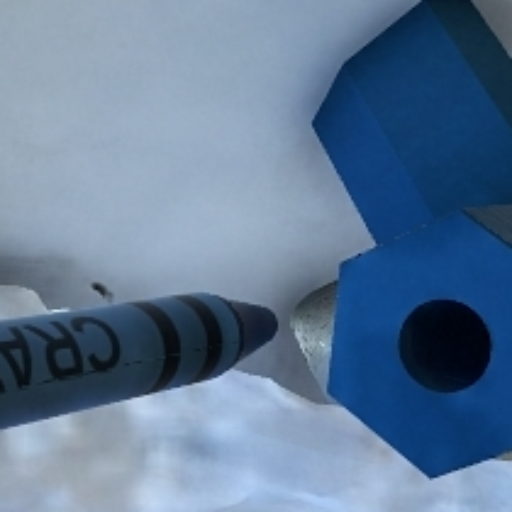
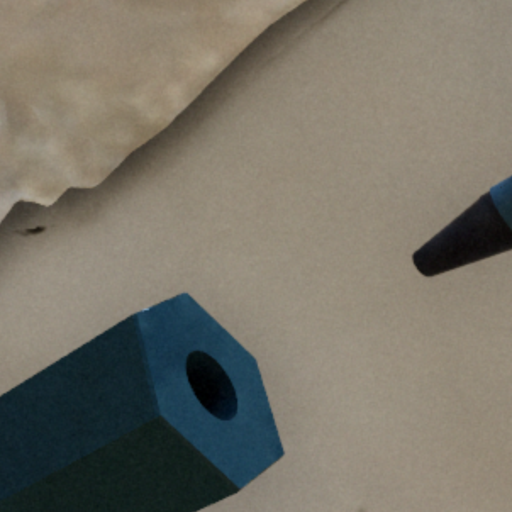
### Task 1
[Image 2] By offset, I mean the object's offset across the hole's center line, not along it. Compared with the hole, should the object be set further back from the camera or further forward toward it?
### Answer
Further forward

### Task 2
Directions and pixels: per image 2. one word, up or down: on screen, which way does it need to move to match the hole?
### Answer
down

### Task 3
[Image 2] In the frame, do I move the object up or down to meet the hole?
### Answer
down

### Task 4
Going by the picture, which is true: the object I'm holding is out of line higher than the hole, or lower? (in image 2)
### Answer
higher
